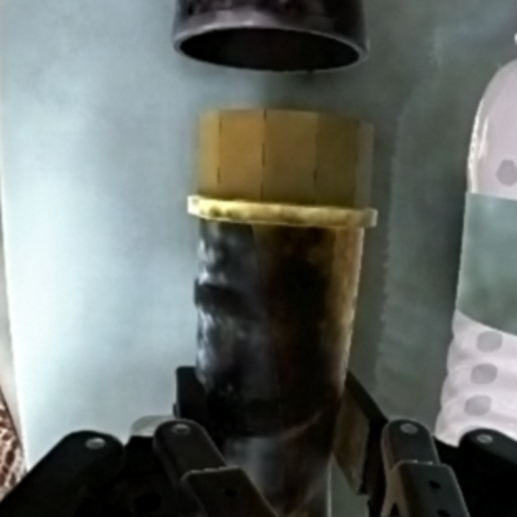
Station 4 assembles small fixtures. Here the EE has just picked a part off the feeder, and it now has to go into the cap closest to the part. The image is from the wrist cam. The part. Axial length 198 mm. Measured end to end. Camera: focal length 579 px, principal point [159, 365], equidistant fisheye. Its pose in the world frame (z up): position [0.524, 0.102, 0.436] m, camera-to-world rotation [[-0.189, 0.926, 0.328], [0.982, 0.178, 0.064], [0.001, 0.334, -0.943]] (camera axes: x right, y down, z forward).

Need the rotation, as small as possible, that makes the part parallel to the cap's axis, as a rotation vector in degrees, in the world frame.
[0, -2, 0]
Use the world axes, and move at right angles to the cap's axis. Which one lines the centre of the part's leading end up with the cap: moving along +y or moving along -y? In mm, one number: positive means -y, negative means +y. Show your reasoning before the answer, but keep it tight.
Move right ≈ -4.8 mm, along [-0.16, 0.97, 0.19]
Move farther from the camera ≈ -0.2 mm, along [0.01, 0.20, -0.98]
y: -4.8 × 0.97 + -0.2 × 0.2 = -4.7 mm
Final answer: 4.7
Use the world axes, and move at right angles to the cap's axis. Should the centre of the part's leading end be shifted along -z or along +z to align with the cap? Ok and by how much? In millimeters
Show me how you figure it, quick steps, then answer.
Move right ≈ -4.8 mm, along [-0.16, 0.97, 0.19]
Move farther from the camera ≈ -0.2 mm, along [0.01, 0.20, -0.98]
z: -4.8 × 0.19 + -0.2 × -0.98 = -0.7 mm
Final answer: -z, 0.7 mm
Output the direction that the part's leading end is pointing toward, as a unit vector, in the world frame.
[-0.99, -0.17, -0.01]
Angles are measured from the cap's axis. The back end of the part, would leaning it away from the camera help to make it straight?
No
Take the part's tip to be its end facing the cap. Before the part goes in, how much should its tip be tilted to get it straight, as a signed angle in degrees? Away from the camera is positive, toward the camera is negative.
+2°
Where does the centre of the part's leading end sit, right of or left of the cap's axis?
Right
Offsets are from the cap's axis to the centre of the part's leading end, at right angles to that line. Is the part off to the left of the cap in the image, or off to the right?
It's off to the right.
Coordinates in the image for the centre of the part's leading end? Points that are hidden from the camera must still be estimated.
[286, 120]
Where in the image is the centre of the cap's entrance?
[269, 52]
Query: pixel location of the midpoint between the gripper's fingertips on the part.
[262, 394]
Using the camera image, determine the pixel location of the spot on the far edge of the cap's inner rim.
[270, 70]
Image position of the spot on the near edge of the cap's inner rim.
[268, 27]
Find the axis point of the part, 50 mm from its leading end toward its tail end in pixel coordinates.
[276, 304]
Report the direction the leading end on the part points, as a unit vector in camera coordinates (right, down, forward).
[0.02, -0.95, -0.33]
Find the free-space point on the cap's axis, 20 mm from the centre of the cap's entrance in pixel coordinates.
[267, 124]
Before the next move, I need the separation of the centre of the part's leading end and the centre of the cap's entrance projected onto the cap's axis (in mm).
18.5 mm
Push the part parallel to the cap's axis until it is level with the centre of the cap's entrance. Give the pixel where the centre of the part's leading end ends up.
[288, 53]
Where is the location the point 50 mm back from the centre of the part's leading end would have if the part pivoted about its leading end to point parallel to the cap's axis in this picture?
[275, 305]
